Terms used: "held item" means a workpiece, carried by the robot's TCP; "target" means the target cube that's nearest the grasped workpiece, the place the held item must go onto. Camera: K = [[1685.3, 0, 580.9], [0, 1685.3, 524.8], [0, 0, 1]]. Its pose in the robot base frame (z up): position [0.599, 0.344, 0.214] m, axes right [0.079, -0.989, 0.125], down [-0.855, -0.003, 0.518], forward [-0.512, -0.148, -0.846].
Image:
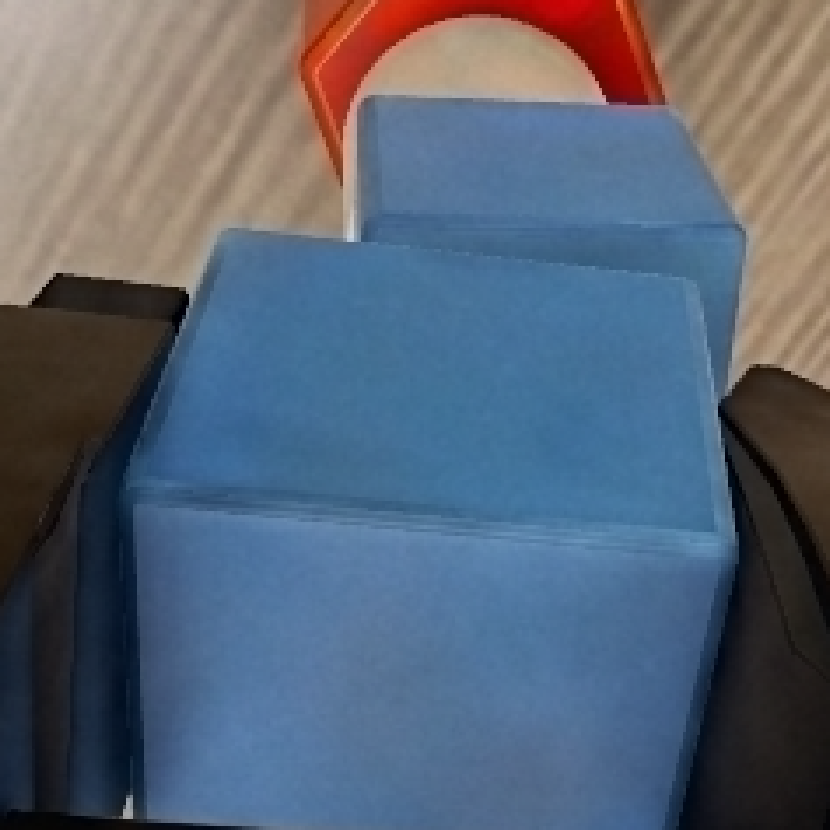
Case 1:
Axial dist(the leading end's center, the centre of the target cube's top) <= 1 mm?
no
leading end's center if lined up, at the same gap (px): (569, 507)

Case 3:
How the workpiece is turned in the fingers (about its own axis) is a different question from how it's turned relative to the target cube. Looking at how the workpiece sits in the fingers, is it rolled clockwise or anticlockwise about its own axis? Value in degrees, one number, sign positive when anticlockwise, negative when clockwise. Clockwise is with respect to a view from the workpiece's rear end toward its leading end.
+1.2

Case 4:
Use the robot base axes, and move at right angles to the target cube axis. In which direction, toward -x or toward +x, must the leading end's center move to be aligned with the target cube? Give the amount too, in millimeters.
-x, 4.1 mm

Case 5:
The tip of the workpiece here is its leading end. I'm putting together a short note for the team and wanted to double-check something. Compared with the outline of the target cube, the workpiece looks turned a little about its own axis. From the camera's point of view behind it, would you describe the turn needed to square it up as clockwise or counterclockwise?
Counterclockwise

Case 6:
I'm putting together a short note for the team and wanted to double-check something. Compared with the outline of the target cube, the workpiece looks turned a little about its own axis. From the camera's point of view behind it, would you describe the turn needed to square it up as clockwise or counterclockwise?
Counterclockwise

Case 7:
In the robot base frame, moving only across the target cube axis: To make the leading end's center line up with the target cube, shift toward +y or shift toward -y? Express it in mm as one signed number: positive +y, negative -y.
-8.9
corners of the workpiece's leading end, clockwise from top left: (215, 220), (702, 274), (631, 650), (213, 611)

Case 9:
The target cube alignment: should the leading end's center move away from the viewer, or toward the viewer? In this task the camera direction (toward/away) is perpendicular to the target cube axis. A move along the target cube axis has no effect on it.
away

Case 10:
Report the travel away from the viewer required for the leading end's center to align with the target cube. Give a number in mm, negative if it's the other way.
+5.8
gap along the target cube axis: 15.4 mm
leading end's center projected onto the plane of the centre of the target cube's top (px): (430, 353)

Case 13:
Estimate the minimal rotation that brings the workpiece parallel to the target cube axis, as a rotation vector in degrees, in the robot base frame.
[6, 4, 0]

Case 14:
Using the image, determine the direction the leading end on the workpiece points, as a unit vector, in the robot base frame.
[0.07, -0.11, -0.99]
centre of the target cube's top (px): (545, 404)

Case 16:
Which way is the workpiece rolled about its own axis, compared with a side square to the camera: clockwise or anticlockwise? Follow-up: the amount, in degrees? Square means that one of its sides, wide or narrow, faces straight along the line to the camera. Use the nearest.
anticlockwise, 0.4°

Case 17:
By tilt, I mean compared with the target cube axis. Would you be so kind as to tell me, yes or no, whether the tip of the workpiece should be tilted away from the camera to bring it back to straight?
Yes

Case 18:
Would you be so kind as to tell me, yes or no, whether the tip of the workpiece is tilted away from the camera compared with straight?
No

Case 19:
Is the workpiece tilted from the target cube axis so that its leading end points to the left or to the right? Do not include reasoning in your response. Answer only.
right
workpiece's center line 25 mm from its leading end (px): (416, 702)

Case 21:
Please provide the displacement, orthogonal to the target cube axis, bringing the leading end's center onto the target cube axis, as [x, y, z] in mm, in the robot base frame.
[-4.1, -8.9, 0.0]
